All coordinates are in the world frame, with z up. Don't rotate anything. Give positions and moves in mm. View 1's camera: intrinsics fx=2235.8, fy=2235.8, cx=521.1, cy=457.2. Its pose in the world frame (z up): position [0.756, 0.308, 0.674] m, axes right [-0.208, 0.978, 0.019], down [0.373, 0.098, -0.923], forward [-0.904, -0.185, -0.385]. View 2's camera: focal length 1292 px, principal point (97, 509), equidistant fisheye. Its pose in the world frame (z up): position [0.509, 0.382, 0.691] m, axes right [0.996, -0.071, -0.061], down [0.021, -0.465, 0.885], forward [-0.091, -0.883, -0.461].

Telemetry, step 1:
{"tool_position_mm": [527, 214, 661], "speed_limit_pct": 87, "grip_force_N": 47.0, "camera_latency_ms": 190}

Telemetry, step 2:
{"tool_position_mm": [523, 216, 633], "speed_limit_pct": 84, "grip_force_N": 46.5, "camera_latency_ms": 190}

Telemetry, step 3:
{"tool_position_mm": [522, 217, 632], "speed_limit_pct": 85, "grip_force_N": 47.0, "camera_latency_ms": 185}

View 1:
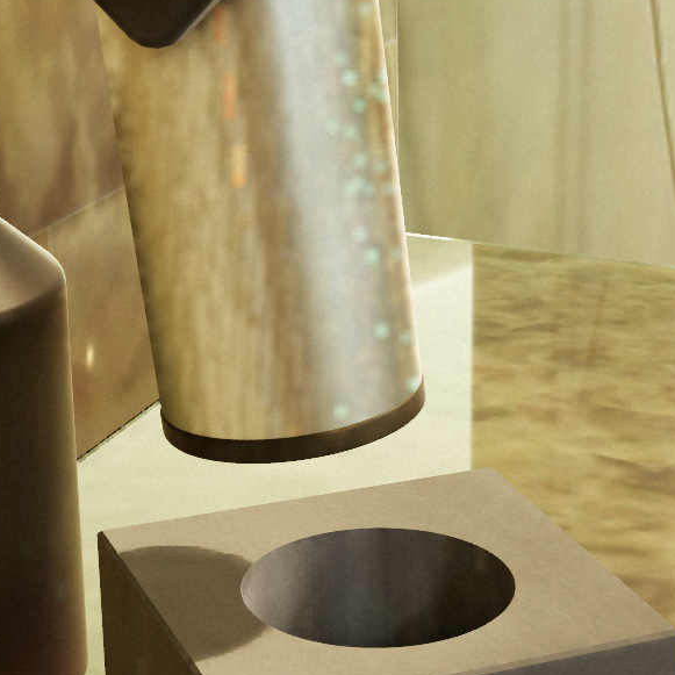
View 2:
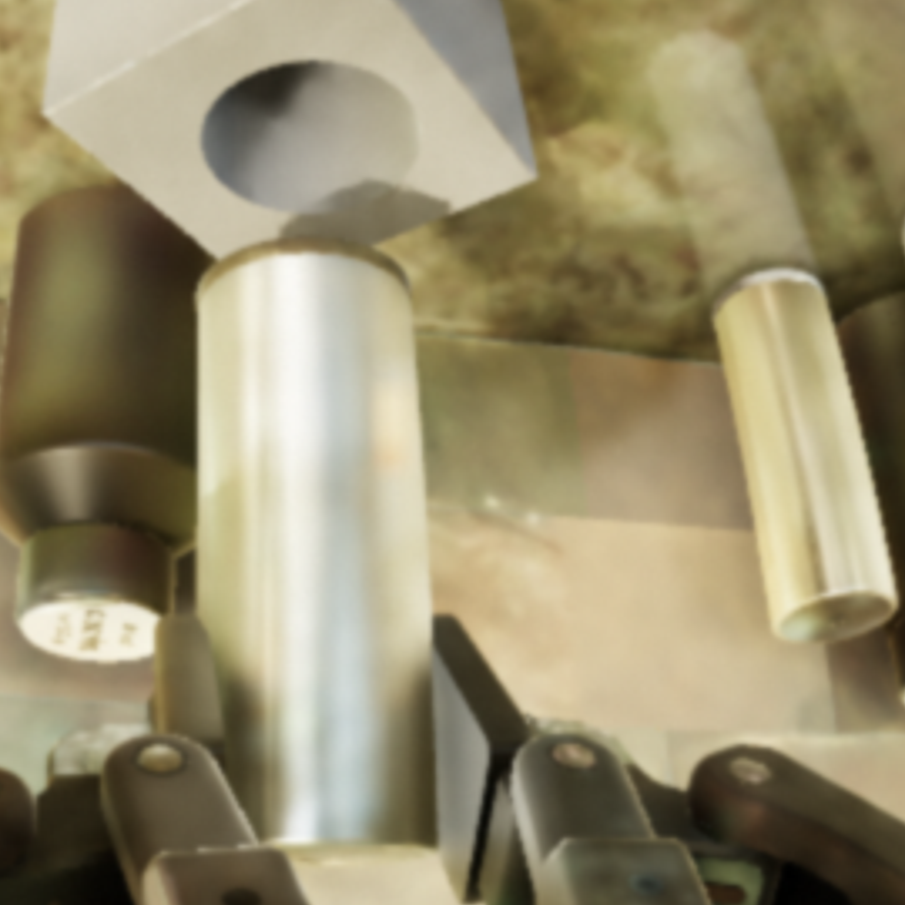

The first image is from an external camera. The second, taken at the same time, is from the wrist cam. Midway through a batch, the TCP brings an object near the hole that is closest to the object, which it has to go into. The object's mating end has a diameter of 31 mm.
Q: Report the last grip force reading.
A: 47.0 N
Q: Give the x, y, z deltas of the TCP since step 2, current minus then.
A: [-1, 1, -1]
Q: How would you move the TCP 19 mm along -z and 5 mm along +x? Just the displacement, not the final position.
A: [5, 0, -19]
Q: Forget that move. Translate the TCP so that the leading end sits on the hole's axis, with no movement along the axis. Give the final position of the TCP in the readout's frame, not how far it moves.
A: [523, 227, 632]
